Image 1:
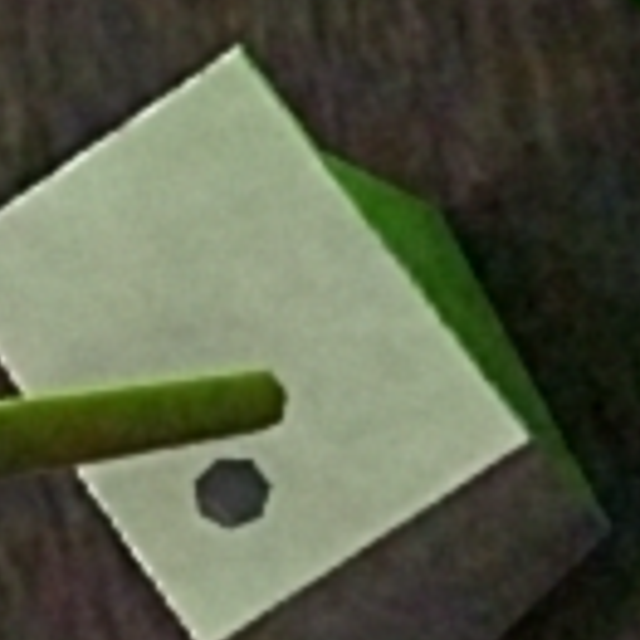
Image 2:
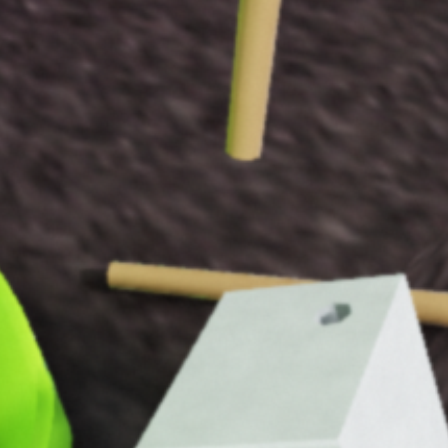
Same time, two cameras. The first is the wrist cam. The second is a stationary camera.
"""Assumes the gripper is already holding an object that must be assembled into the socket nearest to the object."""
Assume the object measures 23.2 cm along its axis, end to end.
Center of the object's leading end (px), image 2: [243, 152]
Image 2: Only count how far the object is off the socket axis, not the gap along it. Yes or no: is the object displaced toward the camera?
No
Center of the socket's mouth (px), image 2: [332, 313]
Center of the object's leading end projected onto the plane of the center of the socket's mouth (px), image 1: [325, 471]
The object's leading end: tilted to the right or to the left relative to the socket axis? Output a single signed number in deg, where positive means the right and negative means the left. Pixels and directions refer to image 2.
-22
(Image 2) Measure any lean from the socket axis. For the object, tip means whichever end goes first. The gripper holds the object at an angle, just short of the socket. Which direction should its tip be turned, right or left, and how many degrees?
Right, 22 degrees
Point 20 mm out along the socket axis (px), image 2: [291, 185]
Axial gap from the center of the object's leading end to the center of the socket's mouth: 24.3 mm
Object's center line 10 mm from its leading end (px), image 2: [251, 81]
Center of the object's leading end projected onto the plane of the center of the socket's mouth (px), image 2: [295, 307]
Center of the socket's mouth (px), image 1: [231, 492]
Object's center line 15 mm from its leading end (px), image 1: [150, 416]
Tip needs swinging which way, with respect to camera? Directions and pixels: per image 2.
Toward the camera.
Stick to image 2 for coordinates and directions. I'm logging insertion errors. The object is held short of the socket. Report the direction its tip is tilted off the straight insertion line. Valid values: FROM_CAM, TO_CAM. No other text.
FROM_CAM
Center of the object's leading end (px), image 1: [257, 399]
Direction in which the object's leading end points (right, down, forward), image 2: [-0.15, 0.82, 0.56]
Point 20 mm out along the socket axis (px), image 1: [172, 435]
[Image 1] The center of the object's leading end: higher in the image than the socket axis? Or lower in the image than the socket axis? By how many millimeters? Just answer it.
0.8 mm higher
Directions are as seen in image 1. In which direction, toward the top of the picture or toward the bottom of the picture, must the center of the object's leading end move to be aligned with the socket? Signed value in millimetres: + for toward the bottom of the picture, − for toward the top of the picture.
+0.8
